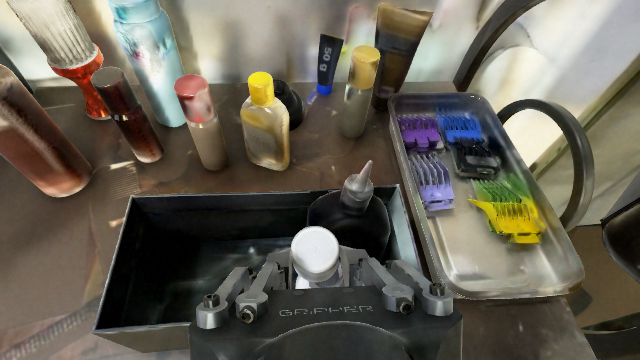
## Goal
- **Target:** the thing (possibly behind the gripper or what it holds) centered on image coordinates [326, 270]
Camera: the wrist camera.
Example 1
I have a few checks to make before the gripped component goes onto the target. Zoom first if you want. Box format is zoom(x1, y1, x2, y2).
zoom(280, 210, 380, 310)
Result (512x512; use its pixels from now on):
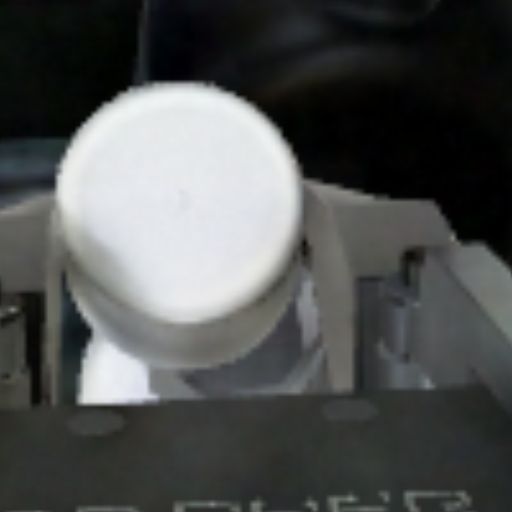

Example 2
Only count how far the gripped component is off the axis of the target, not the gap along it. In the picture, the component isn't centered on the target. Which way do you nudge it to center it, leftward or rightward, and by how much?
Rightward, 9.2 mm

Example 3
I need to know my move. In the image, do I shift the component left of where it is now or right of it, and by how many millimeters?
Right of it, 9.2 mm

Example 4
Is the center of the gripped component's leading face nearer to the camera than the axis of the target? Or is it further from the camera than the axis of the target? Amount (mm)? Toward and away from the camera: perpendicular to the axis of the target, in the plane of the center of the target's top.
0.6 mm further
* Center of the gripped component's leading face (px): (180, 250)
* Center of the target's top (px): (237, 310)
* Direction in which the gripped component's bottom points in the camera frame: [-0.04, 0.54, 0.84]
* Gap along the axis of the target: 17.1 mm
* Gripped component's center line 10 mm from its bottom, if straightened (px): (184, 222)
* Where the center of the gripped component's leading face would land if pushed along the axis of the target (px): (174, 294)
